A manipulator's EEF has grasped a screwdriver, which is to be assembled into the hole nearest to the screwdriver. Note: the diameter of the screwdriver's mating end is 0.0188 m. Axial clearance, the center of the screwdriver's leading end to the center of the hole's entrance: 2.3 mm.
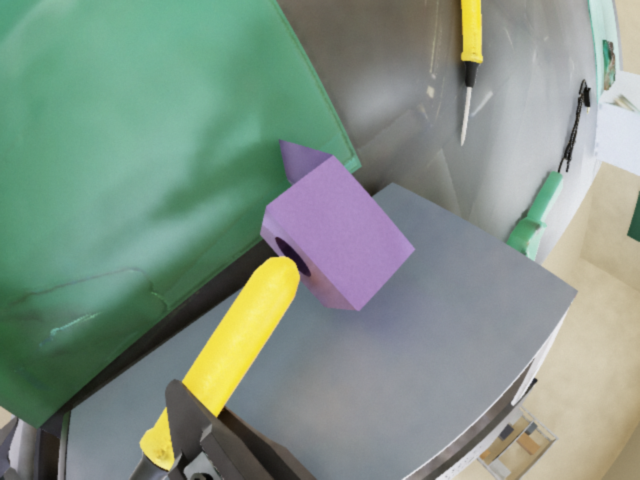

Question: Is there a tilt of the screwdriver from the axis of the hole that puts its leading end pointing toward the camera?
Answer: no
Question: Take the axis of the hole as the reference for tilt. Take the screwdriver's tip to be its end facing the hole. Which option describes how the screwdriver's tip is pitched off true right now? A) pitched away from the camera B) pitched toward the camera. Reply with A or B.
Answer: A
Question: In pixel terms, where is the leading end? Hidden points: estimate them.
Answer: (289, 261)
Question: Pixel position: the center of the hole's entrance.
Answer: (292, 257)
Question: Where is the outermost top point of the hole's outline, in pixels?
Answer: (275, 237)
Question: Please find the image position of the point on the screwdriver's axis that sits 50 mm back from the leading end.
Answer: (218, 365)
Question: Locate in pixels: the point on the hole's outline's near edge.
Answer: (297, 253)
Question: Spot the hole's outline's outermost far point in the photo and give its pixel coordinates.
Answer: (288, 260)
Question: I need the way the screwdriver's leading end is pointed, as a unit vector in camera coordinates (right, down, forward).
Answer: [0.49, -0.74, 0.46]
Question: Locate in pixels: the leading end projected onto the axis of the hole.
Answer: (288, 260)
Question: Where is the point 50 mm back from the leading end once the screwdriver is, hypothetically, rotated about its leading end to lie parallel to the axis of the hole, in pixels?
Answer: (198, 342)
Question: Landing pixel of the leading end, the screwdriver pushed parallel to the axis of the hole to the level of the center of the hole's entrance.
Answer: (293, 258)
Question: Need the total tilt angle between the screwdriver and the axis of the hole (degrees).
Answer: 16°
